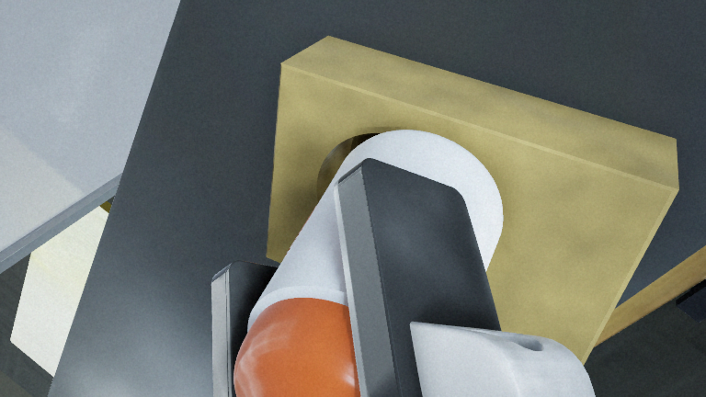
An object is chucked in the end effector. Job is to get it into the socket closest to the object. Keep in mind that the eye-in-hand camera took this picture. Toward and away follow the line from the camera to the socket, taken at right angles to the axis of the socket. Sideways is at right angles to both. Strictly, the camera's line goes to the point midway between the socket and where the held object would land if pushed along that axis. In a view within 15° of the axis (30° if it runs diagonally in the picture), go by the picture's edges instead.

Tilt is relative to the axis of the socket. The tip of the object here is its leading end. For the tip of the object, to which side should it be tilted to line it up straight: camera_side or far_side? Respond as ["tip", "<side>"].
["tip", "far_side"]
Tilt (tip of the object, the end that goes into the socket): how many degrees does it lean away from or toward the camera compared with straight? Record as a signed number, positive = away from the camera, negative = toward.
-2°
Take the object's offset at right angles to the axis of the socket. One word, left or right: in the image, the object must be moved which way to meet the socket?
left
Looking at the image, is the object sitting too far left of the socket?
No
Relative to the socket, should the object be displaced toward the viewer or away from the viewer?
Away from the viewer
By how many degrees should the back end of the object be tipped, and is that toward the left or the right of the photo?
5°, toward the left.
